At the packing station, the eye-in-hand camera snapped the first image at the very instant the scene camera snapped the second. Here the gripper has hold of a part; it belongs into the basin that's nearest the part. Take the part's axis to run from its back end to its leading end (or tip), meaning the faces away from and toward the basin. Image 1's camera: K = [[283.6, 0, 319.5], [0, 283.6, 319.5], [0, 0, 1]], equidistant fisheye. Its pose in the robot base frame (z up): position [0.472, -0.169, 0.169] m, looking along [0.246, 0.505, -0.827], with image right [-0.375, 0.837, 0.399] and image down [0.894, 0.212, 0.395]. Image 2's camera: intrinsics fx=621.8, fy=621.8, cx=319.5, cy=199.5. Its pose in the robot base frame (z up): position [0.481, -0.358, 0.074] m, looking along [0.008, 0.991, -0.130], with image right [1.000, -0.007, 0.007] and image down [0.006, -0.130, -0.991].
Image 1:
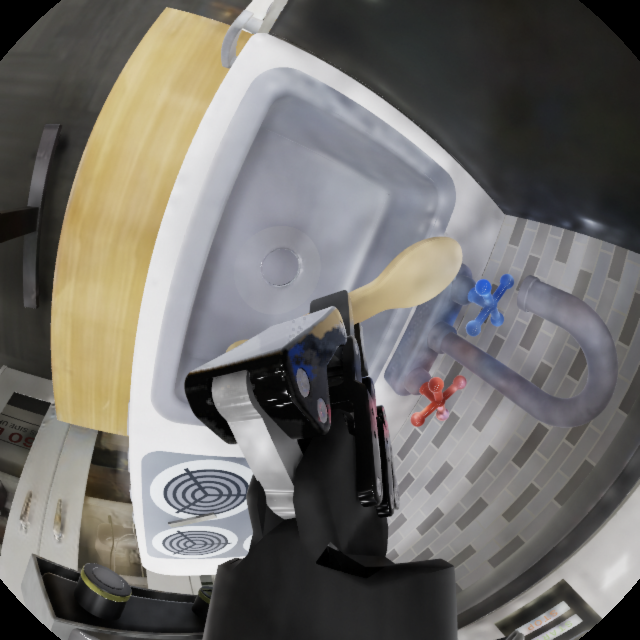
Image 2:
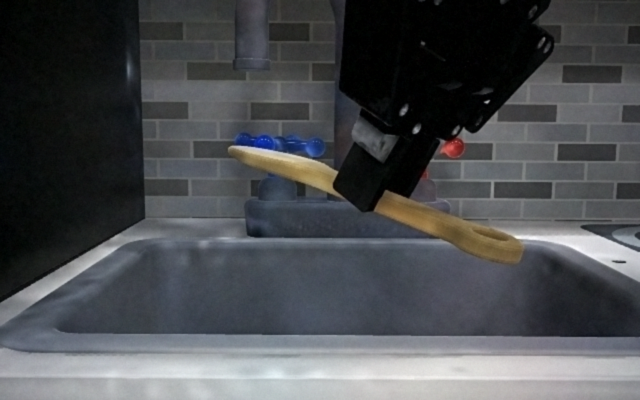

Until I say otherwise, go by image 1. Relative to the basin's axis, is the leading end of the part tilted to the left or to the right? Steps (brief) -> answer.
Leading end at [346, 306]
10 mm back along its center line: [351, 316]
If it were straight, that would be at [354, 313]
The difference has a component of 2.8 px to the left
At about 1.62 px/mm, that's 2.8 / 1.62 = 1.7 mm
Its back end leans asin(1.7 / 10) = 10° that way, so its leading end points to the right
=> Right
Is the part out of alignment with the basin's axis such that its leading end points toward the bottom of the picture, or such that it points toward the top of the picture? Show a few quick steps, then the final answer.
Leading end at [346, 306]
10 mm back along its center line: [351, 316]
If it were straight, that would be at [354, 313]
The difference has a component of 3.0 px toward the bottom of the picture
At about 1.67 px/mm, that's 3.0 / 1.67 = 1.8 mm
Its back end leans asin(1.8 / 10) = 10° that way, so its leading end points toward the top of the picture
=> Up
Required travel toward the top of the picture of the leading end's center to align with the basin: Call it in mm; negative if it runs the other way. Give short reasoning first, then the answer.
Leading end at [346, 306], basin at [317, 288]
Gap along the axis ≈ 35.6 mm
Pushed straight in, it lands at [321, 287]
Its miss has a component of 0.6 px toward the top of the picture
Scale that way ≈ 1.39 px/mm
Offset = 0.6 / 1.39 = 0.4 mm
=> -0.4
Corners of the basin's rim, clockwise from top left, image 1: [278, 81], [448, 192], [342, 421], [169, 407]
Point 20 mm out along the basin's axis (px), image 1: [330, 298]
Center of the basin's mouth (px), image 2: [355, 276]
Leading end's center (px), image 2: [353, 199]
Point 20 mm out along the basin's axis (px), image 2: [356, 233]
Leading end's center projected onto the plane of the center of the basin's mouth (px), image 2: [352, 275]
